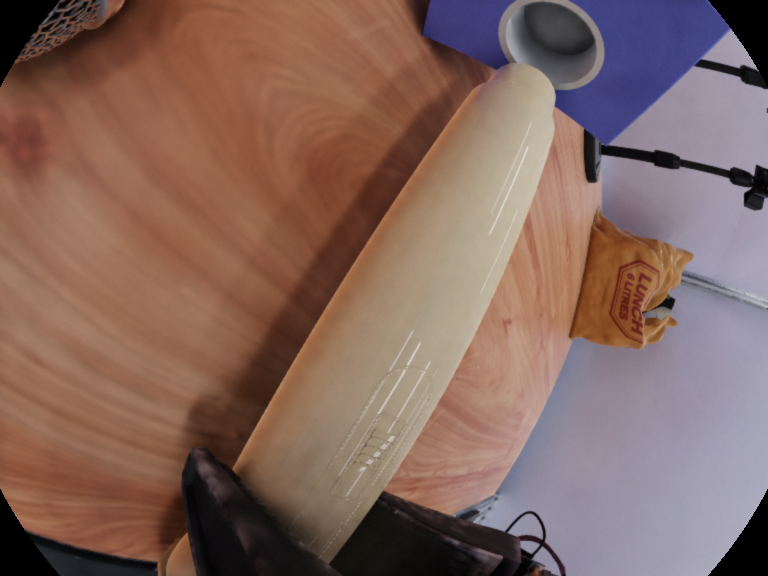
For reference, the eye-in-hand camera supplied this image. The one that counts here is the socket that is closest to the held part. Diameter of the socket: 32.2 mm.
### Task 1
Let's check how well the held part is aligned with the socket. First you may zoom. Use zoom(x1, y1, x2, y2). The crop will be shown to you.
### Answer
zoom(270, 0, 740, 470)
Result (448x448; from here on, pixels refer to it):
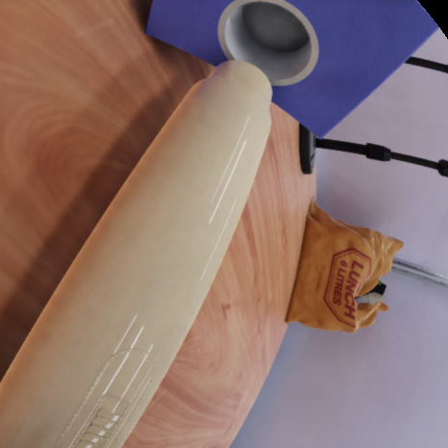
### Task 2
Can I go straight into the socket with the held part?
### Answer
No. Tilt the held part's rear end 2.9 deg closer to the camera, pivoting on its leading end. Move the held part 1.1 mm right and 22.2 mm closer to the camera. Then slide it straight in.
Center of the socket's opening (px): x=267, y=42
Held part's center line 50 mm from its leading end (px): x=200, y=168
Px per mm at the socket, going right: 2.9
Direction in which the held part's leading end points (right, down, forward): [0.50, -0.85, 0.17]
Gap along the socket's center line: 3.5 mm
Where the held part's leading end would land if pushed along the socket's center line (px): x=243, y=82
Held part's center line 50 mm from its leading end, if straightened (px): x=200, y=163
